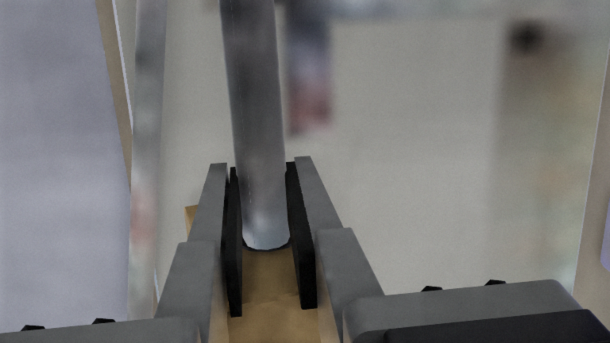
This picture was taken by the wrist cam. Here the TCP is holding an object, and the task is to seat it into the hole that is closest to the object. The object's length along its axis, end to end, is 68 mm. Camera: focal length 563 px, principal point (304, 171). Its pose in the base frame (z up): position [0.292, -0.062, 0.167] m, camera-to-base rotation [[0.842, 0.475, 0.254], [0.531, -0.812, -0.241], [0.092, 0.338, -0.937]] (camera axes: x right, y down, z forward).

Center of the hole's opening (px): (268, 235)
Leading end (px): (267, 240)
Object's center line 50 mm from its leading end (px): (249, 37)
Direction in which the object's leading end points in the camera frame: [0.06, 0.94, 0.34]

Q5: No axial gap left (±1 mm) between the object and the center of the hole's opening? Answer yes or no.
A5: Yes
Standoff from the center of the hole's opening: 0 mm
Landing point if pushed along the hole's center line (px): (267, 241)
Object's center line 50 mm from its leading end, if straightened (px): (250, 37)

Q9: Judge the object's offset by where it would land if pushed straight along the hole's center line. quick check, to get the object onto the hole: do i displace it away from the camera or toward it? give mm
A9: away from the camera, 4 mm

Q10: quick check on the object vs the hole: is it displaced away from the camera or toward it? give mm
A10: toward the camera, 4 mm

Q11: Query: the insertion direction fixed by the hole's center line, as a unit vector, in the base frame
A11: [0.58, -0.82, 0.00]

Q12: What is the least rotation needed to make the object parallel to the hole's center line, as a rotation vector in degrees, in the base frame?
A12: [0, 0, 0]

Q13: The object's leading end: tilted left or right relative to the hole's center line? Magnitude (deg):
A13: 0°
